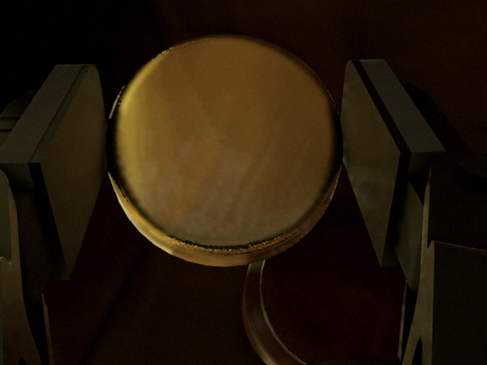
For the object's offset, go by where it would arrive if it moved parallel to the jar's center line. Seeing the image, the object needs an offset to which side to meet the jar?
The right
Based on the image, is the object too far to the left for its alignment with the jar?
Yes
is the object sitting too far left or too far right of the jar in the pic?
too far left
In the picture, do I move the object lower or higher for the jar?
Move it lower in the picture.
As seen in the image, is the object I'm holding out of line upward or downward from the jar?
upward
